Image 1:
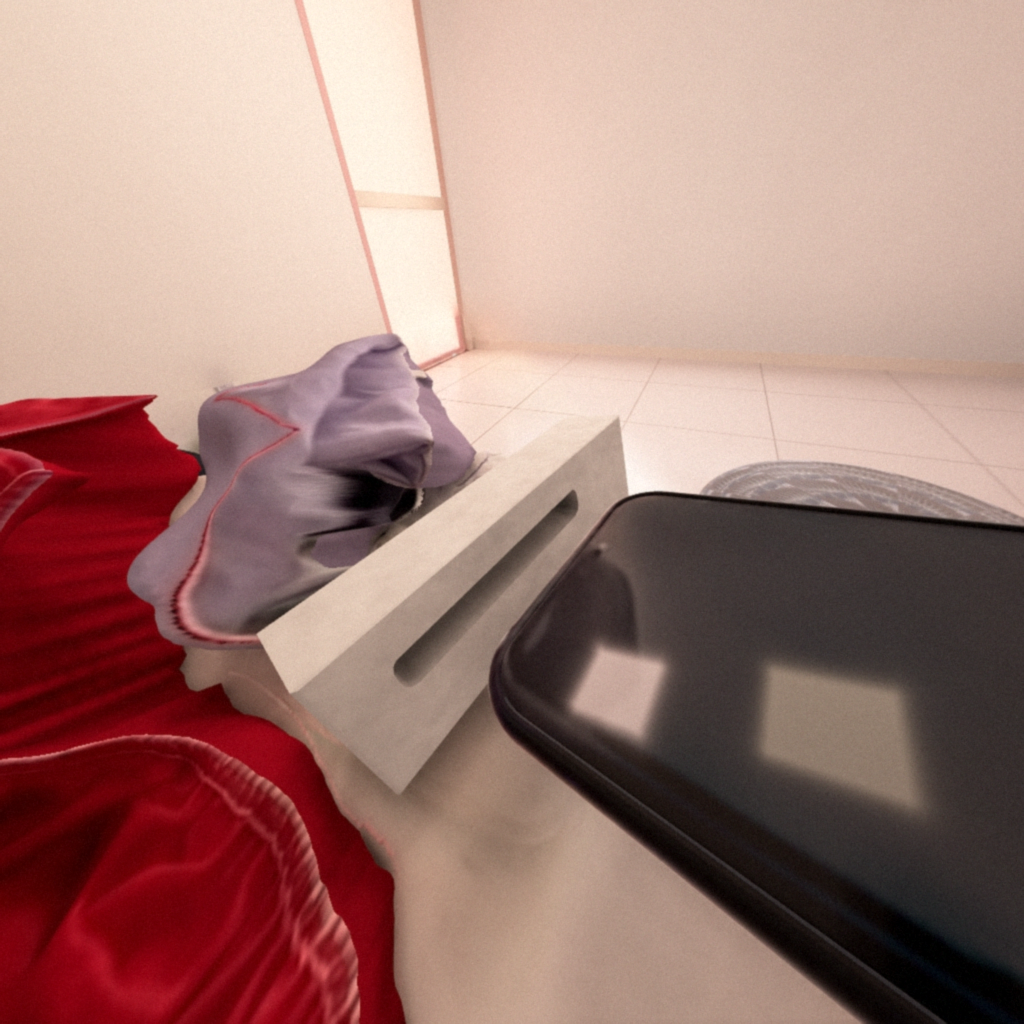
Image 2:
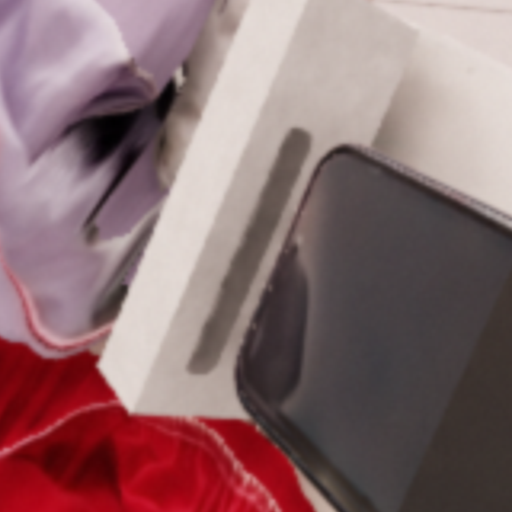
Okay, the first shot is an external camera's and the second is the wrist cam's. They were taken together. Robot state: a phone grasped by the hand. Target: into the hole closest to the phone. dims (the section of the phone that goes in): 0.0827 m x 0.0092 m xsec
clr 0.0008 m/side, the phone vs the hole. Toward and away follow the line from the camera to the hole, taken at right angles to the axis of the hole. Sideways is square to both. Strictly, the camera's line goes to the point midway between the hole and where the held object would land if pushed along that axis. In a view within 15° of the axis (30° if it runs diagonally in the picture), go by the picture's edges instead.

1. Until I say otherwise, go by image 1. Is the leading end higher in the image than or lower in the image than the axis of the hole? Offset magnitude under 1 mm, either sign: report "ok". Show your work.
Leading end at (564, 570), hole at (509, 568)
Gap along the axis ≈ 17.3 mm
Pushed straight in, it lands at (518, 556)
Its miss has a component of 13.7 px toward the top of the picture
Scale that way ≈ 3.21 px/mm
Offset = 13.7 / 3.21 = 4.3 mm
Answer: Higher

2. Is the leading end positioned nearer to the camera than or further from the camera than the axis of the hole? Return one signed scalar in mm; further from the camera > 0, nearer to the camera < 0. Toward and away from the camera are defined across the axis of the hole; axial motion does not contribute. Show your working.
Image 1: leading end at (564, 570), hole at (509, 568)
Image 2: leading end at (282, 261), hole at (250, 254)
Let g be the gap along the axis, d the offset away from image 1's camera, and s the offset downward in image 1
s ≈ -4.3 mm
In image 1 it looks 14.9 mm out along the axis: 0.77 g + 0.63 d + 0.02 s = 14.9
In image 2 it looks -4.3 mm across the axis (down is positive): -0.87 d + 0.49 s = -4.3
Solving: g = 17.4 mm, d = 2.5 mm
Answer: +2.5

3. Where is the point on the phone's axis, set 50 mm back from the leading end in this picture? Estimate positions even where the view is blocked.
(797, 641)

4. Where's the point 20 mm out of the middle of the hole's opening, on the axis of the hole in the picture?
(564, 586)

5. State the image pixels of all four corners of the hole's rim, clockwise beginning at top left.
(388, 667), (575, 487), (580, 510), (408, 694)

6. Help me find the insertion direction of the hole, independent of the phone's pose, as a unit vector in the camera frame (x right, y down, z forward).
[-0.74, -0.14, 0.66]

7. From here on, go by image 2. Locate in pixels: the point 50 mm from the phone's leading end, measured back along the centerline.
(388, 342)

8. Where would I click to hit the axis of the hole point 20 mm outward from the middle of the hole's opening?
(282, 281)

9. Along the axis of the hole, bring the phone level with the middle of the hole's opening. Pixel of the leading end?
(254, 239)
